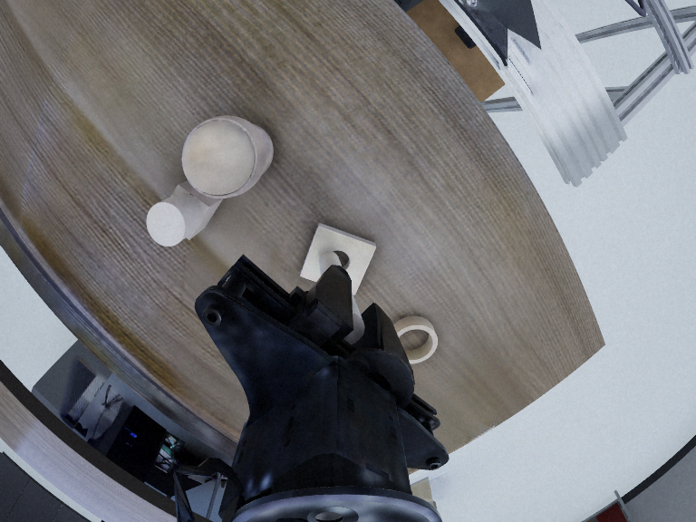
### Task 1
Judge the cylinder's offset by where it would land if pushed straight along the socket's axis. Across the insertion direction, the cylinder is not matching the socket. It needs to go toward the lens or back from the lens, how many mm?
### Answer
Back from the lens, 1.4 mm.
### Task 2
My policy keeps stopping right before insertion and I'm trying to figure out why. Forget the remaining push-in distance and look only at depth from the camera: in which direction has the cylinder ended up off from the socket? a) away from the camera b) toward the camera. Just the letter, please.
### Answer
b
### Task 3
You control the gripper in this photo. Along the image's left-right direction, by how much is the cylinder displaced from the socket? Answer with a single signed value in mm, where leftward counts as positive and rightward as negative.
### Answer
+6.6 mm
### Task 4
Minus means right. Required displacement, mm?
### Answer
-6.6 mm
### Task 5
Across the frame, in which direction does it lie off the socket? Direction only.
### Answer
left
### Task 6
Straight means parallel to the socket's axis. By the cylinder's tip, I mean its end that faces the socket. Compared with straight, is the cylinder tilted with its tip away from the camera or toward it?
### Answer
It's tilted with its tip away from the camera.
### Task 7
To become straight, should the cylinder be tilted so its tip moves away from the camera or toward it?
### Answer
It should be tilted so its tip moves toward the camera.
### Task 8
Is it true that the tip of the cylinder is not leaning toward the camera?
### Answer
Yes
